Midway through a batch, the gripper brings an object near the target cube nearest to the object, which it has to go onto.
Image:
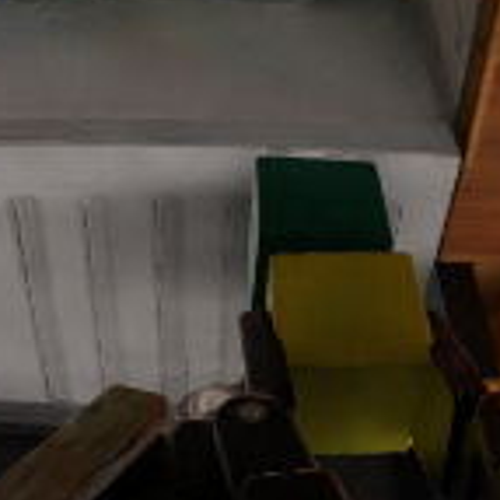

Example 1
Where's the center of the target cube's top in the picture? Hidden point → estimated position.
(320, 286)
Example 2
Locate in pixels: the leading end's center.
(334, 300)
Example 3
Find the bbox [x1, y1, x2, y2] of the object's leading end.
[262, 249, 413, 347]
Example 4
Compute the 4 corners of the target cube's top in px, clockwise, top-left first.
(260, 235), (396, 242), (371, 332), (249, 327)
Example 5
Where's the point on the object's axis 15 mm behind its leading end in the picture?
(342, 356)
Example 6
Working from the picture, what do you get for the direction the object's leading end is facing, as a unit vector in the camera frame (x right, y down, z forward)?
[0.01, -0.74, 0.67]
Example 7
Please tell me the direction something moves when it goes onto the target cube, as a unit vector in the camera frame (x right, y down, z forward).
[0.04, -0.74, 0.67]
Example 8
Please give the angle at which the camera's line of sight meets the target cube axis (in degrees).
46
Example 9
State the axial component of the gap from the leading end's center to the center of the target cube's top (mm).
11
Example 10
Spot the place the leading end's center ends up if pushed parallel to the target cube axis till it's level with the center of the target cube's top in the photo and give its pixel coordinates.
(330, 264)
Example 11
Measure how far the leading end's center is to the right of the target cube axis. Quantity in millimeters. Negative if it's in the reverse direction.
3
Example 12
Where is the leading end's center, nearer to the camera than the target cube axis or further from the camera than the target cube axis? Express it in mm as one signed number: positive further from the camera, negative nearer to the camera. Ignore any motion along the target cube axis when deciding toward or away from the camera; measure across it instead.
-7
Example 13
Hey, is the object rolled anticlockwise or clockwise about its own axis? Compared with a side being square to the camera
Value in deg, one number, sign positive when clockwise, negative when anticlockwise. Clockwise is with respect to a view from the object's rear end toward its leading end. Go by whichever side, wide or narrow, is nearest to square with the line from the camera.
12
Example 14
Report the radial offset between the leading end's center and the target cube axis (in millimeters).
7
